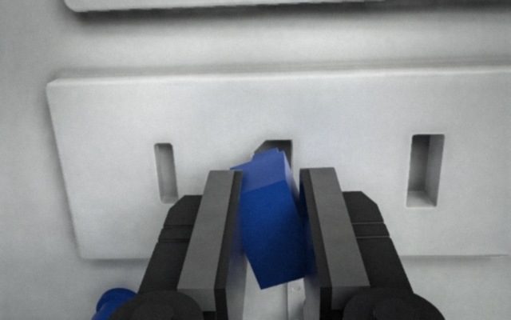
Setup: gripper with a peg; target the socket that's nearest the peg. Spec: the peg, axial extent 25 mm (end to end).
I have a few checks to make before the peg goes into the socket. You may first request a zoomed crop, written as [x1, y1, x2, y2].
[200, 140, 350, 290]
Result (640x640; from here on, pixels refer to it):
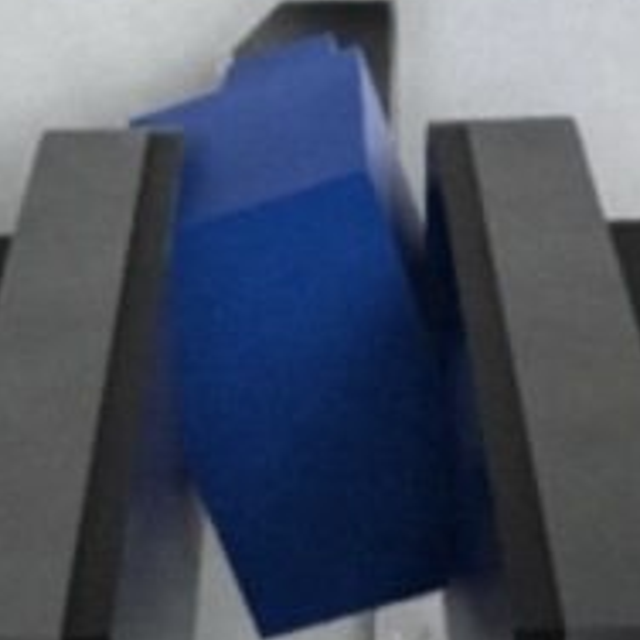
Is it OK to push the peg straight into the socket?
Yes. It's lined up and straight, so slide it straight in.
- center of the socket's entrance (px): (310, 152)
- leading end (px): (310, 184)
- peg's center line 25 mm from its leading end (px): (311, 411)
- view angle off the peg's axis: 24°
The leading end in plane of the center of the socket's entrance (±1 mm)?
no
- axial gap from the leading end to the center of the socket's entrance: 5 mm
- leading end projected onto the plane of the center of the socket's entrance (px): (311, 150)
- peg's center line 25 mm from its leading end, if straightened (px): (304, 418)
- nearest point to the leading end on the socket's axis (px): (309, 187)
